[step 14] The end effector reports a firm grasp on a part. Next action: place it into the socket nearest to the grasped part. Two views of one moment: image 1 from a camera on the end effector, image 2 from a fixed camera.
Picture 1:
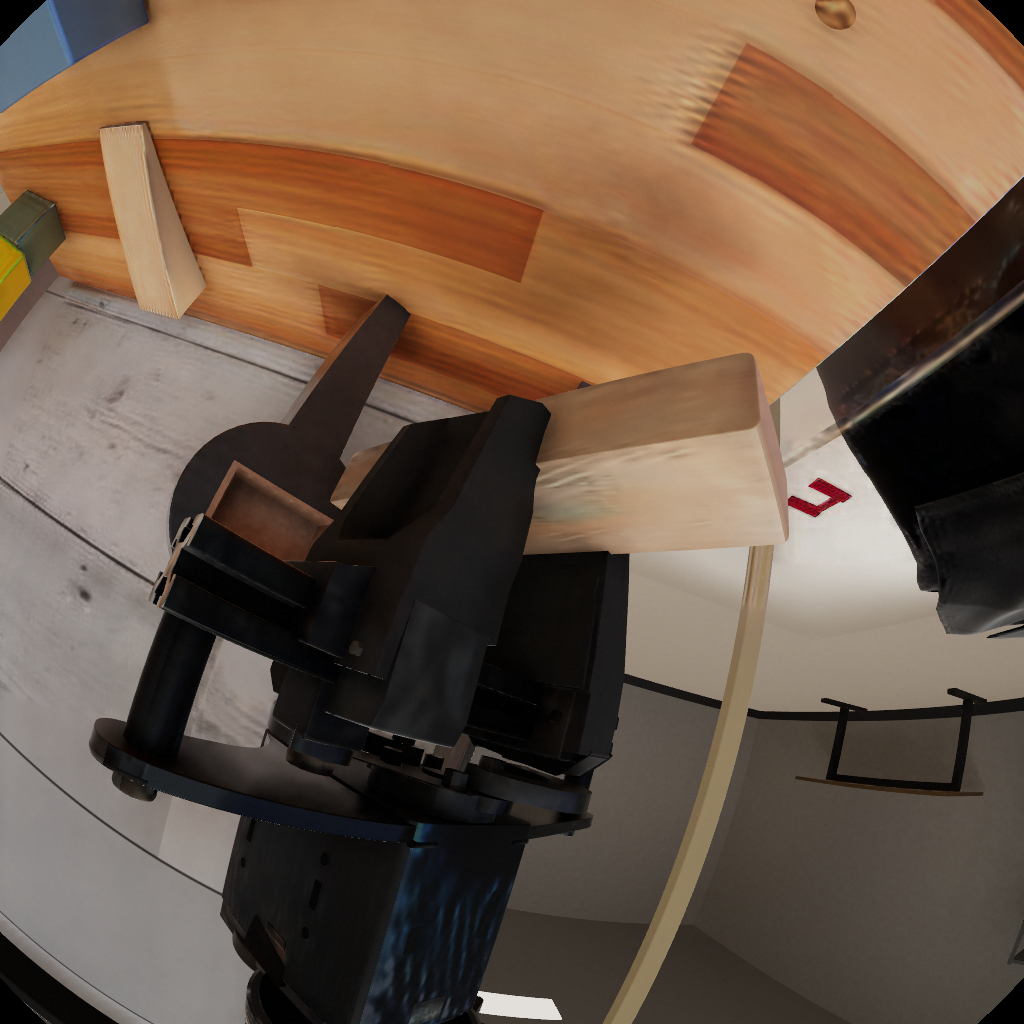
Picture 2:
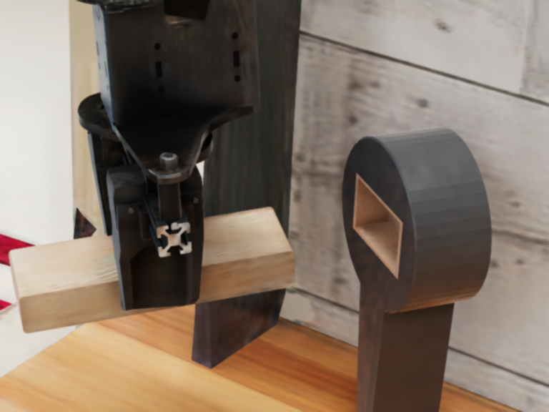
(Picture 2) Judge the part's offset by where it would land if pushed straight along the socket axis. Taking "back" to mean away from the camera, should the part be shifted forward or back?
forward
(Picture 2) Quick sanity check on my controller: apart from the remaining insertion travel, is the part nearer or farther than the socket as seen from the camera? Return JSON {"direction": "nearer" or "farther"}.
{"direction": "farther"}
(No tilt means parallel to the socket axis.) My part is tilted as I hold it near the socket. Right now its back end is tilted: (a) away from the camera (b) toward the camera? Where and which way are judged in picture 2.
a
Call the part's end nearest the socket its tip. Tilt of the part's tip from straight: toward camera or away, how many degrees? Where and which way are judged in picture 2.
Toward, 8.8°
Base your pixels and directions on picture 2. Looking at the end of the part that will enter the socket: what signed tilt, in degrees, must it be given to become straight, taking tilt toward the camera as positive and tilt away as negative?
-8.8°
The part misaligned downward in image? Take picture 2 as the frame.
Yes
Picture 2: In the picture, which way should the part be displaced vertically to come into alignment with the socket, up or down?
Up
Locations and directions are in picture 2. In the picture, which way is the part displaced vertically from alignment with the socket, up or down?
Down
